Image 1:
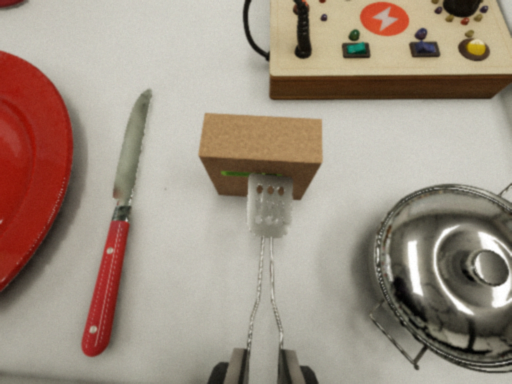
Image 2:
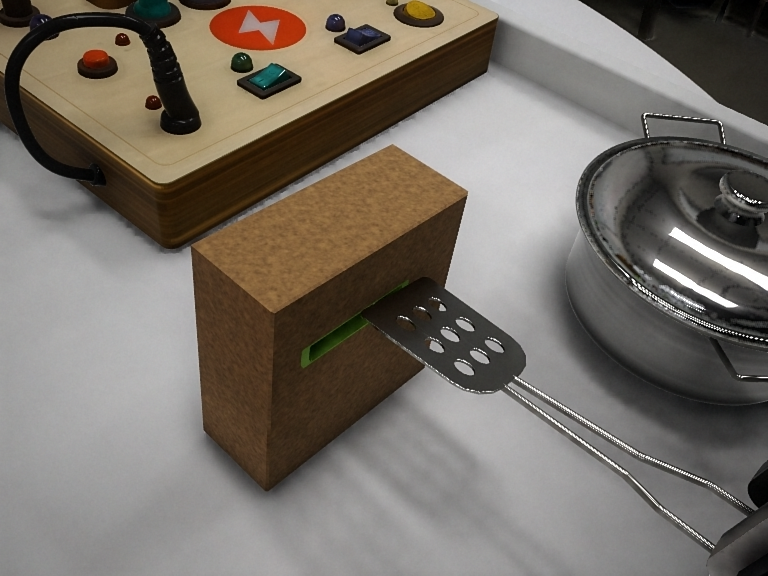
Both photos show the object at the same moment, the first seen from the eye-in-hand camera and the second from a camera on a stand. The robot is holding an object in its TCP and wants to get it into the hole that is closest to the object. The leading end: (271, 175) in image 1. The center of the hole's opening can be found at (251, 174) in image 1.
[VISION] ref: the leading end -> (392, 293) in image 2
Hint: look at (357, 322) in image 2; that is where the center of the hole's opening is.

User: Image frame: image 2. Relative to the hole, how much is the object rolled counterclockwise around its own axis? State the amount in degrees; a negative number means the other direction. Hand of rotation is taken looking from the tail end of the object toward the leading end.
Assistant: -8
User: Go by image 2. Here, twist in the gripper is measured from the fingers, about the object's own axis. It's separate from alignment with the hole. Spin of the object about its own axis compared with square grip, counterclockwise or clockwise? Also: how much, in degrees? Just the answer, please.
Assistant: clockwise, 9°
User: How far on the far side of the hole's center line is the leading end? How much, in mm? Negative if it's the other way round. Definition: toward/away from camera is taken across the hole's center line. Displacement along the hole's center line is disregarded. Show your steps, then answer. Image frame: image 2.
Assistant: Image 2: leading end at (392, 293), hole at (357, 322)
Image 1: leading end at (271, 175), hole at (251, 174)
Let g be the gap along the axis, d the offset away from image 2's camera, and s the offset downward in image 2
s ≈ -10.9 mm
In image 2 it looks 2.5 mm out along the axis: 0.9 g + 0.43 d + 0.01 s = 2.5
In image 1 it looks 11.6 mm across the axis (right is positive): 0.67 d - 0.74 s = 11.6
Solving: g = 0.4 mm, d = 5.3 mm
Final answer: 5.3
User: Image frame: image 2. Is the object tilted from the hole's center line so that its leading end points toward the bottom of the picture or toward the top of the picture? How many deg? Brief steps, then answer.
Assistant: Leading end at (392, 293)
50 mm back along its center line: (559, 413)
If it were straight, that would be at (557, 416)
The difference has a component of 2.7 px toward the top of the picture
At about 4.52 px/mm, that's 2.7 / 4.52 = 0.6 mm
Its tail end leans asin(0.6 / 50) = 1° that way, so its leading end points toward the bottom of the picture
Final answer: down, 1°
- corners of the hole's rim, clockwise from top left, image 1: (224, 171), (278, 174), (277, 178), (226, 175)
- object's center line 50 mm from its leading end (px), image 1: (267, 262)
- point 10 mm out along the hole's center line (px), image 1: (250, 190)
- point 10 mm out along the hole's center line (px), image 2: (387, 345)
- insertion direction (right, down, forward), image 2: [-0.73, -0.54, 0.43]
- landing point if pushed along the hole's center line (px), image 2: (391, 292)
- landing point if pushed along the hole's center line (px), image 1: (271, 174)
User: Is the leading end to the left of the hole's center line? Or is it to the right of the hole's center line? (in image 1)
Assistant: right
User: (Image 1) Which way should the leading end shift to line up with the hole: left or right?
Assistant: left
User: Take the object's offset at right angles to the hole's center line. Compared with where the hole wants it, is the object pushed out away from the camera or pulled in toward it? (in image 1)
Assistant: Pulled in
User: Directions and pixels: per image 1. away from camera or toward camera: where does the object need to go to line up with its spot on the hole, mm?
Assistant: away from camera, 2.8 mm
